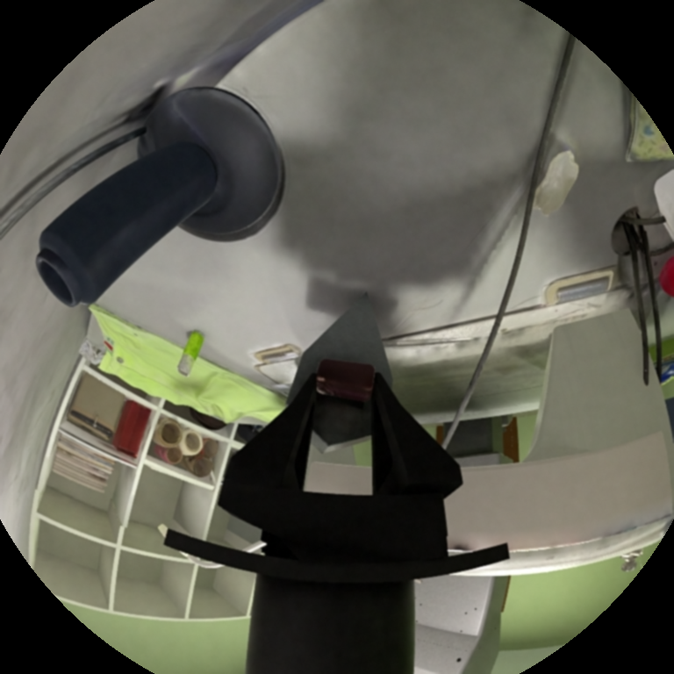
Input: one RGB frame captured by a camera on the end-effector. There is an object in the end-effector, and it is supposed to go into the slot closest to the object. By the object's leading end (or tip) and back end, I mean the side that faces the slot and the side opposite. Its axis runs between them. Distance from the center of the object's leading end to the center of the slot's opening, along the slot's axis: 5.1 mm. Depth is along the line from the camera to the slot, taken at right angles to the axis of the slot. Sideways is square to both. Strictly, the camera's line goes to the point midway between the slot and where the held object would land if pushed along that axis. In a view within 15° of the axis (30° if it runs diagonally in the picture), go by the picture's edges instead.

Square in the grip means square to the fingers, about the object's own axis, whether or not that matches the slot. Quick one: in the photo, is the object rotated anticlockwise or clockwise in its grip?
It's rotated clockwise in its grip.
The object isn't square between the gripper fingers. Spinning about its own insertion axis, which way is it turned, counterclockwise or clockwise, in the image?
clockwise
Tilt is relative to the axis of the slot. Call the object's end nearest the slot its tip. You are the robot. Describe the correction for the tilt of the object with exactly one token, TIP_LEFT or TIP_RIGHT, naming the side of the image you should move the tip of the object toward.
TIP_LEFT
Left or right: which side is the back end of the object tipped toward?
Left
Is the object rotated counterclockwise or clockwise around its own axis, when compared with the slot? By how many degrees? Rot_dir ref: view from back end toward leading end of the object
Counterclockwise, 1°
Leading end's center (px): (344, 387)
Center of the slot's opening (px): (342, 391)
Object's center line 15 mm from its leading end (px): (342, 377)
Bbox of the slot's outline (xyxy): [312, 371, 371, 410]
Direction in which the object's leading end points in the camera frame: [0.11, 0.55, 0.83]
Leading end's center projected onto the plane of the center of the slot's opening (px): (343, 390)
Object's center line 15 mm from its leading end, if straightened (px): (350, 378)
